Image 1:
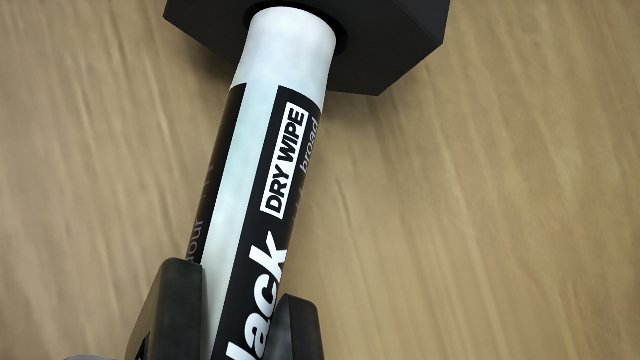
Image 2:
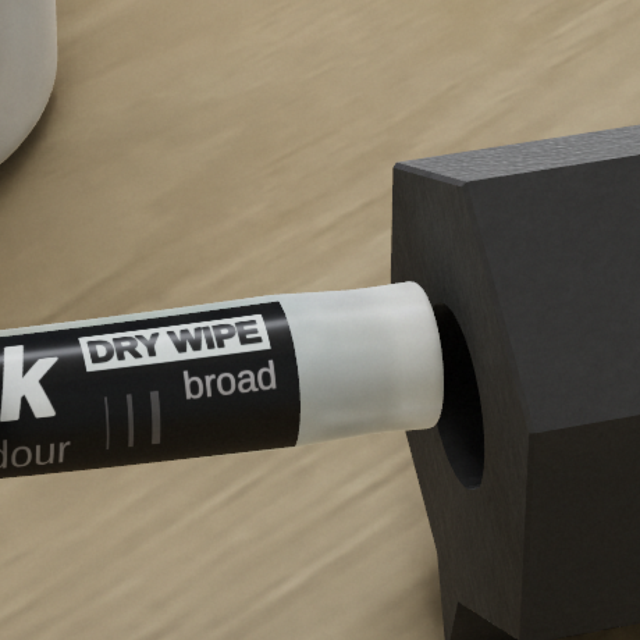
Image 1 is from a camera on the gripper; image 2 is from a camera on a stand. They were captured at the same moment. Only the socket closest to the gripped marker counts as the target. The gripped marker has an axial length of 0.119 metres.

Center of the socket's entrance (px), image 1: (295, 31)
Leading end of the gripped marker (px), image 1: (293, 31)
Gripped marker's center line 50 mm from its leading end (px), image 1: (237, 255)
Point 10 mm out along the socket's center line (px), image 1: (285, 71)
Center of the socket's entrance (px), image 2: (454, 398)
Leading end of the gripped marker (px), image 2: (423, 356)
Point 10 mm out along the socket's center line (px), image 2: (376, 412)
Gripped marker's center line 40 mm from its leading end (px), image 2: (101, 392)
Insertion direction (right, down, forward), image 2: [0.95, -0.16, 0.28]
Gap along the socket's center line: 4 mm
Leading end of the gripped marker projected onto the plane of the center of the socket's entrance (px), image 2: (452, 351)
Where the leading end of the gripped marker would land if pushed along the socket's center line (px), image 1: (297, 17)
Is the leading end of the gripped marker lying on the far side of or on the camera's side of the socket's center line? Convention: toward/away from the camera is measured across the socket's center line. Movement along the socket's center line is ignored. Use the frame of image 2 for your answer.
Camera's side
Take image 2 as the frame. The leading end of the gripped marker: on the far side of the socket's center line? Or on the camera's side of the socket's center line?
Camera's side
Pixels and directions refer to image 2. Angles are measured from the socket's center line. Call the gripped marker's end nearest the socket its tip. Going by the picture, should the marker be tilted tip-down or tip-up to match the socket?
tip-up
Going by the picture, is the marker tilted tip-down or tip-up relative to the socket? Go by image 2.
tip-down
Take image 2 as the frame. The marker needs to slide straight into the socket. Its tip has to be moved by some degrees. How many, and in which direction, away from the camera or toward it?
2 degrees, toward the camera.
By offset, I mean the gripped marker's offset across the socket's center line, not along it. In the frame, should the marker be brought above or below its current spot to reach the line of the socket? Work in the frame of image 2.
Below
